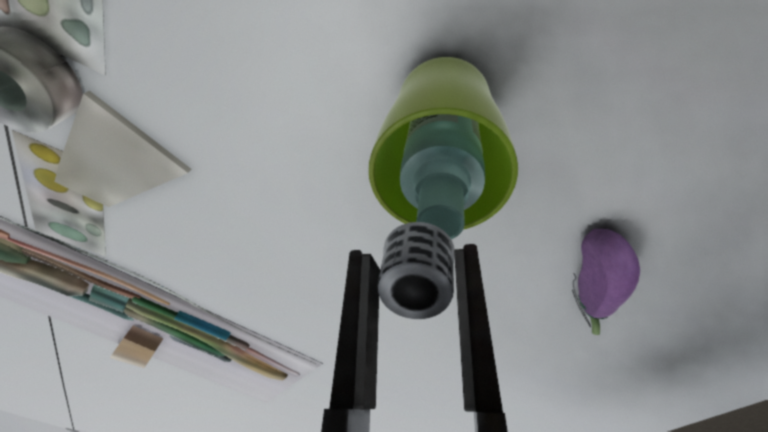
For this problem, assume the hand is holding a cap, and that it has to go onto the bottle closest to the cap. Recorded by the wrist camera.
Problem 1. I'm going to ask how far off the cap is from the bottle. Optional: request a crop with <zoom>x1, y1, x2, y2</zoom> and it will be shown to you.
<zoom>350, 180, 500, 330</zoom>
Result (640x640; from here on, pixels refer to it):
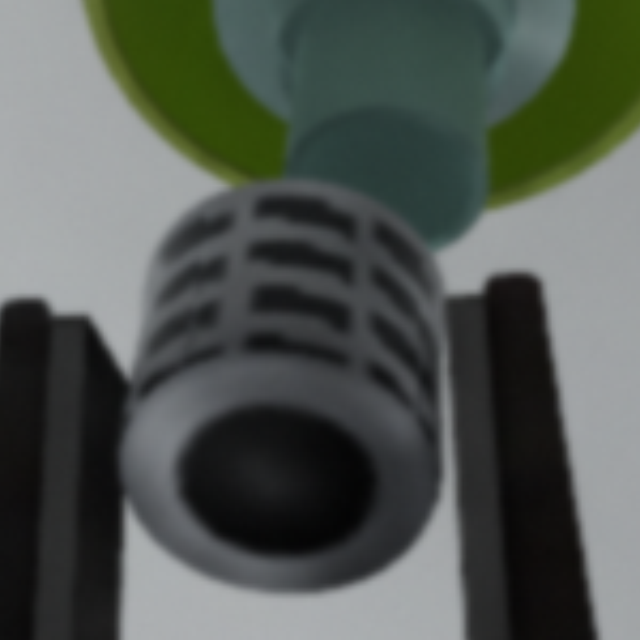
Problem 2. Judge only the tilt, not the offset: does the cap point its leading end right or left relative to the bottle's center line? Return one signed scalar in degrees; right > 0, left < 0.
0
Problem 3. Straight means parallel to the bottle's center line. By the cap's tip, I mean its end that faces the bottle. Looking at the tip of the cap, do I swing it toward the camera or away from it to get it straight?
Toward
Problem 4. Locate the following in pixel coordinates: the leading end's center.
[293, 308]
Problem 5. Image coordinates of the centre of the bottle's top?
[384, 186]
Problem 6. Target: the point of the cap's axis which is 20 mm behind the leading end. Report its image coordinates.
[279, 455]
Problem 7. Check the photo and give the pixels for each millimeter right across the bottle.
10.3
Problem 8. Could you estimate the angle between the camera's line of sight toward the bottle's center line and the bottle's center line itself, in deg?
41 degrees
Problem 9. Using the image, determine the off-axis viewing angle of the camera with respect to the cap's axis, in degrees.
36 degrees
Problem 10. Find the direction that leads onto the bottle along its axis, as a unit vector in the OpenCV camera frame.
[0.13, -0.64, 0.76]
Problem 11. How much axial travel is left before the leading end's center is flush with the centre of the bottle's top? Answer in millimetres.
17 mm
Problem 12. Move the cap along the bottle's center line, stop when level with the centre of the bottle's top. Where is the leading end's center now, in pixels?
[304, 182]
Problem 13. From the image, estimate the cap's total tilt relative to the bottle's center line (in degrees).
10 degrees
